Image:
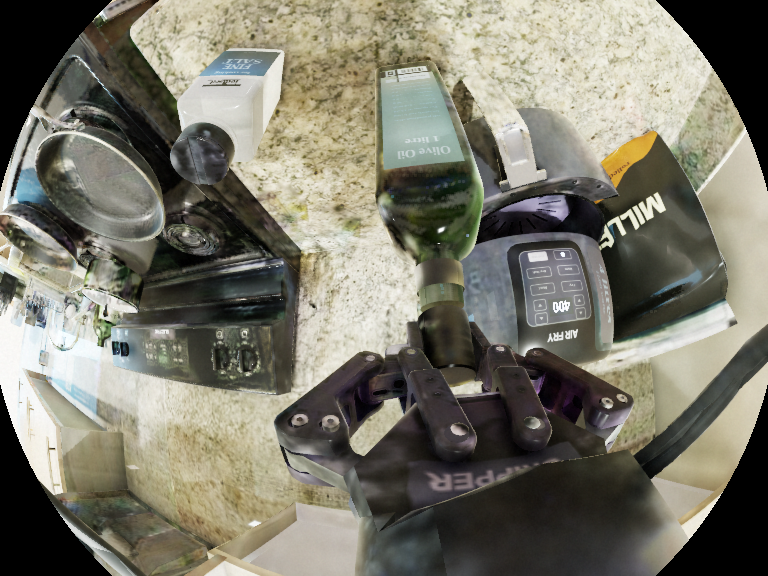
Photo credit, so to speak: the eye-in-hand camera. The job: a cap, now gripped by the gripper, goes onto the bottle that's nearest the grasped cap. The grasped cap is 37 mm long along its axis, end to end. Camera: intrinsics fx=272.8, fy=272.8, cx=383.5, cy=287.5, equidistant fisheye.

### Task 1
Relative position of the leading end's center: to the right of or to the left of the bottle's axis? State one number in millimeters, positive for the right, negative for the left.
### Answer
-0.6
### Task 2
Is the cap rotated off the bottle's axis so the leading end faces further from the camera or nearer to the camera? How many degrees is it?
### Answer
20° further
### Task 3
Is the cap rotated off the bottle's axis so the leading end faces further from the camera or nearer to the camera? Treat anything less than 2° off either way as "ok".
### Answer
further
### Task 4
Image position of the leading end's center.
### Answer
(442, 320)
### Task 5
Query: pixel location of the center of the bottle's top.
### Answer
(442, 307)
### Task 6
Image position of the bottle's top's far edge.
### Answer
(442, 313)
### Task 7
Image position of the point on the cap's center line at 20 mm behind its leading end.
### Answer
(446, 350)
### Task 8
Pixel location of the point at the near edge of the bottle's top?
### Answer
(441, 300)
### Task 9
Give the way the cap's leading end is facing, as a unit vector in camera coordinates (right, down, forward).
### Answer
[0.03, -0.75, 0.67]
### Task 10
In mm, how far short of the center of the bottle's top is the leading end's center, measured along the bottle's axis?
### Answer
8.8 mm
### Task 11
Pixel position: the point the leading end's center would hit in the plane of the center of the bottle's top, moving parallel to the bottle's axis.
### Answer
(441, 306)
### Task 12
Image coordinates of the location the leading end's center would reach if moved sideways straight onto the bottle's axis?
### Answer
(443, 321)
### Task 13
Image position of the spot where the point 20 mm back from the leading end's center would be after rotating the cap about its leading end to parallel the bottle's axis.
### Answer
(445, 353)
